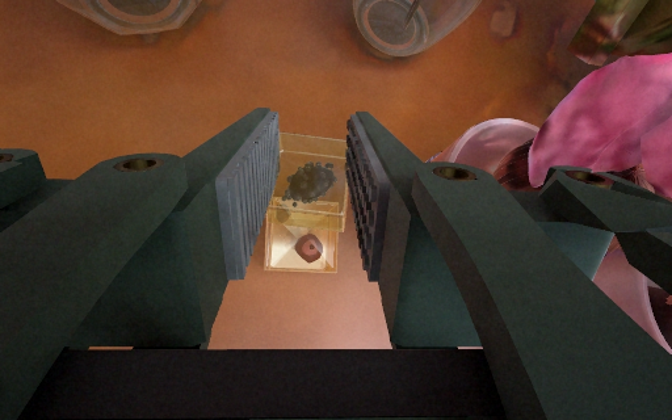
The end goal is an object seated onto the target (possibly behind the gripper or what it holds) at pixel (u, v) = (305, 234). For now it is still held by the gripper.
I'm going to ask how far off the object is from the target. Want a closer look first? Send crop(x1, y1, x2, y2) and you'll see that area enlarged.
crop(190, 40, 460, 310)
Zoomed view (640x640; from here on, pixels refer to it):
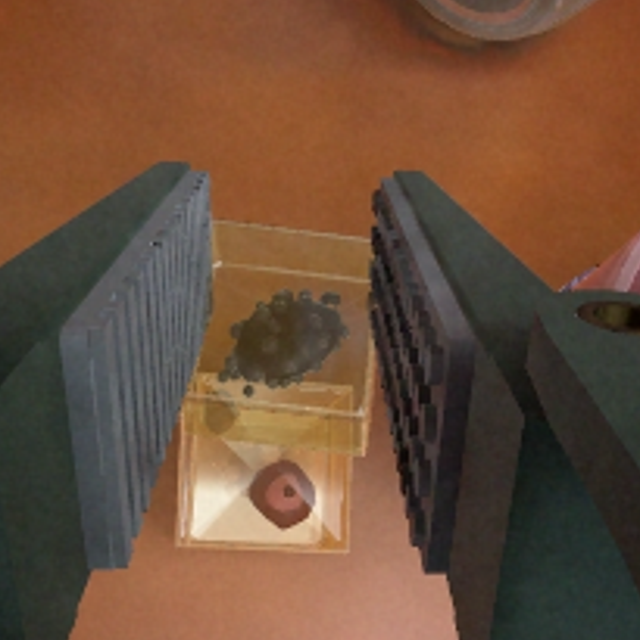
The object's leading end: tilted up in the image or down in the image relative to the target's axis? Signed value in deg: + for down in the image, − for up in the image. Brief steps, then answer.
Leading end at (286, 355)
10 mm back along its center line: (285, 330)
If it were straight, that would be at (298, 339)
The difference has a component of 8.7 px up in the image
At about 6.25 px/mm, that's 8.7 / 6.25 = 1.4 mm
Its tail end leans asin(1.4 / 10) = 8° that way, so its leading end points down in the image
So: 8
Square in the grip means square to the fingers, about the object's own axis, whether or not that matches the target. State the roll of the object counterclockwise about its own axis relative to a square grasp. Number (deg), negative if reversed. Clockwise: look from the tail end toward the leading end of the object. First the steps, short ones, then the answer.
Across its leading end, its midline runs from (198, 345) to (375, 366)
Square in the fingers, that would run from (196, 353) to (375, 357)
So it's rolled about 6° clockwise
So: -6
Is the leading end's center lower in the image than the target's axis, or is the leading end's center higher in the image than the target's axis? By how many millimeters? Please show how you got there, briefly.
Leading end at (286, 355), target at (273, 462)
Gap along the axis ≈ 16.8 mm
Pushed straight on, it lands at (270, 379)
Its miss has a component of 83.4 px up in the image
Scale that way ≈ 5.34 px/mm
Offset = 83.4 / 5.34 = 15.6 mm
So: Higher, 15.6 mm
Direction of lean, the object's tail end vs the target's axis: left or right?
Left
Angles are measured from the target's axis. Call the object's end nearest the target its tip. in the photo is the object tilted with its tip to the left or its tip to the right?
right
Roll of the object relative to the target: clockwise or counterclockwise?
Clockwise
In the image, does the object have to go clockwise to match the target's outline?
No.
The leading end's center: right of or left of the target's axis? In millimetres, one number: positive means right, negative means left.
-0.9
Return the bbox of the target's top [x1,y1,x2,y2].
[183, 370, 355, 554]
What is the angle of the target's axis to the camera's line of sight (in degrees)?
12 deg
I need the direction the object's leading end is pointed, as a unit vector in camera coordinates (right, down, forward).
[-0.06, 0.34, 0.94]
